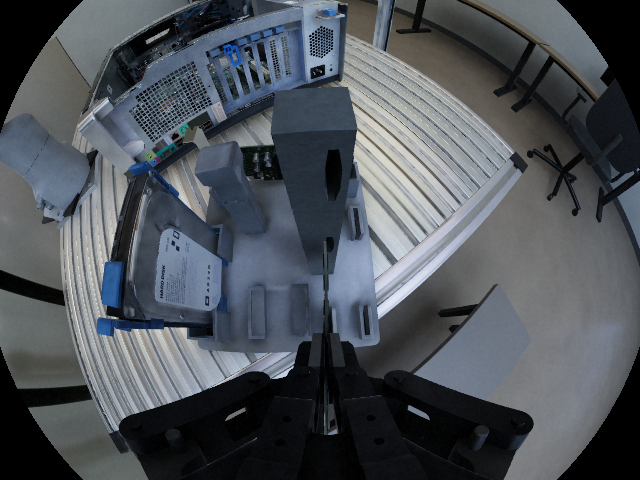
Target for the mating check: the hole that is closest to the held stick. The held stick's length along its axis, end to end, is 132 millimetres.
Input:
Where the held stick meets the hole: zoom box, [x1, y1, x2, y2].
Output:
[210, 190, 450, 430]
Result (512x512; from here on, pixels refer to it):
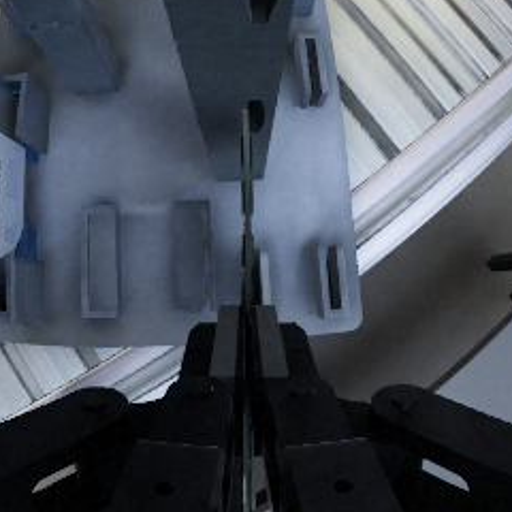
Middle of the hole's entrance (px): [255, 118]
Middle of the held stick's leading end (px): [245, 123]
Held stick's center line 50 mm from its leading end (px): [246, 292]
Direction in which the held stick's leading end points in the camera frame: [0.00, -0.95, 0.30]
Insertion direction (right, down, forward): [-0.05, -0.94, 0.33]
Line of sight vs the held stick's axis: 74°
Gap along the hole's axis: 3.8 mm
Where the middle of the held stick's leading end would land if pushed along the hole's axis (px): [244, 111]
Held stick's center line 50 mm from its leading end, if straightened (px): [255, 292]
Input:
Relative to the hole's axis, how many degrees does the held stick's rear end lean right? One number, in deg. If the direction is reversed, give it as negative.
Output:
-3
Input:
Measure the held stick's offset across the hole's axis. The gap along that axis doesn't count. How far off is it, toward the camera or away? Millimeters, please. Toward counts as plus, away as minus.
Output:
+7.3 mm
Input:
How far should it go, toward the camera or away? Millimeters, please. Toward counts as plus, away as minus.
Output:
-7.3 mm
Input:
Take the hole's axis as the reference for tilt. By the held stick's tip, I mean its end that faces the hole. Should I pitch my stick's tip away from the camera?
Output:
Yes.
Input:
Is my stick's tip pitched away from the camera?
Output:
No.
